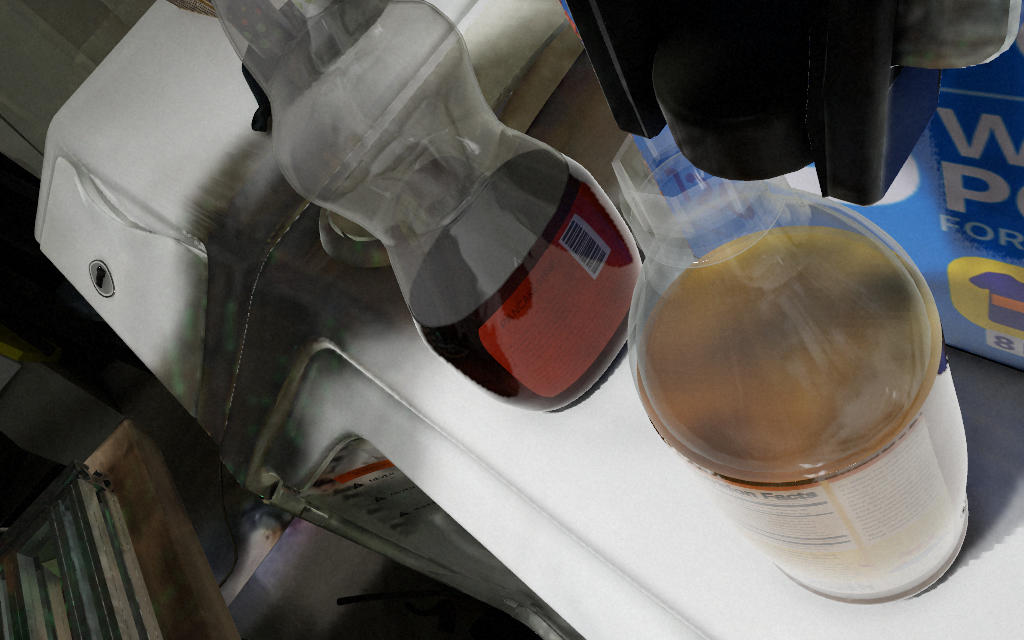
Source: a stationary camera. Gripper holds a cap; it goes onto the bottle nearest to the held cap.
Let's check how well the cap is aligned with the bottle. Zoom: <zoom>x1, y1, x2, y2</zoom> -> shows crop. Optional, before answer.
<zoom>494, 0, 1024, 530</zoom>
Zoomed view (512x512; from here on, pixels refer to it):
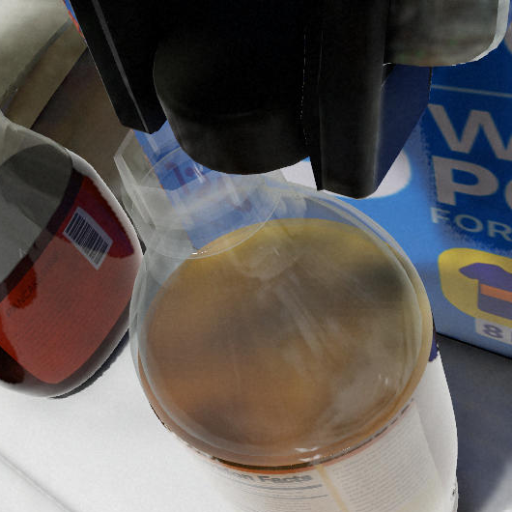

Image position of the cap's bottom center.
[263, 96]

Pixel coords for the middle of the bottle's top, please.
[178, 141]

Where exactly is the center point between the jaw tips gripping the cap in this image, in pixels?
[261, 124]

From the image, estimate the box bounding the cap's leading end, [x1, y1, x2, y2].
[172, 22, 364, 176]

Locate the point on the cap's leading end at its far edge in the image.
[234, 36]

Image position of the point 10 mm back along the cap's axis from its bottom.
[250, 54]

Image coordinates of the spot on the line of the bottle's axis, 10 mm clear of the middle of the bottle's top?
[158, 100]

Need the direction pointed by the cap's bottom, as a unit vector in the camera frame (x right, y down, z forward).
[0.46, 0.40, 0.79]

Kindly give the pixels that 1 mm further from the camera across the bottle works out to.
3.9

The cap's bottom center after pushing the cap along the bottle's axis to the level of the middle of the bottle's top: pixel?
[268, 113]

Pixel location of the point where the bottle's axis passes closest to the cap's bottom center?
[170, 126]

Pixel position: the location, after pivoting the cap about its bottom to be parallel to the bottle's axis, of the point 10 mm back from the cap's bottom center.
[247, 49]

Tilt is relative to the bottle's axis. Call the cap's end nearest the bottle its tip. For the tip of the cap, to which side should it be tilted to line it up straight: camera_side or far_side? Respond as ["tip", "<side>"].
["tip", "camera_side"]

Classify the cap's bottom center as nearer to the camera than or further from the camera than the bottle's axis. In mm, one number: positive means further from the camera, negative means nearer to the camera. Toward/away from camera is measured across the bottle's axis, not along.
-3.0
